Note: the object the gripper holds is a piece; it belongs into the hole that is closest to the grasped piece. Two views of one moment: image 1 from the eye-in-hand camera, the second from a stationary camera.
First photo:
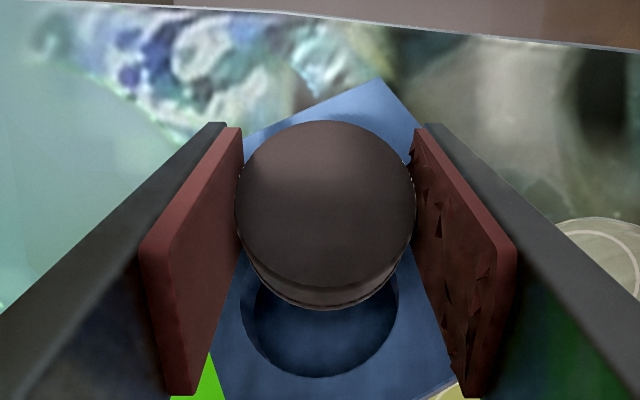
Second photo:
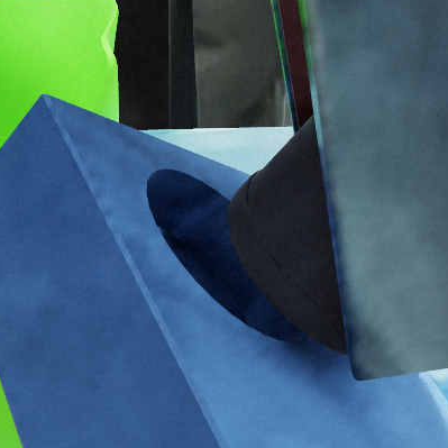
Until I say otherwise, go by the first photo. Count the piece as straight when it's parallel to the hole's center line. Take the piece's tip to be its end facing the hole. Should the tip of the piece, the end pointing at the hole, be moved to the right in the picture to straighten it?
Yes
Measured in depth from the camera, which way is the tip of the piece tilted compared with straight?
Away from the camera
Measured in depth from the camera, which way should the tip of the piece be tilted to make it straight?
Toward the camera
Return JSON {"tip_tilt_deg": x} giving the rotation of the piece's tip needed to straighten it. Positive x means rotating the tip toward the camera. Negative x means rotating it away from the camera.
{"tip_tilt_deg": 9}
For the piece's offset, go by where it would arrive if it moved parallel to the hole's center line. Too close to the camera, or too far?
Too far.
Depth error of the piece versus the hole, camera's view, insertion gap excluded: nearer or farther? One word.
farther
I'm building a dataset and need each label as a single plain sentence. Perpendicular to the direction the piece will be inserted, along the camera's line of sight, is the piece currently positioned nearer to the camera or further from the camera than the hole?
It is positioned further from the camera.
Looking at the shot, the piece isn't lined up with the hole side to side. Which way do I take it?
Left
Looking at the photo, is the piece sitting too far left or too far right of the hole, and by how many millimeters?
Too far right, 5.0 mm
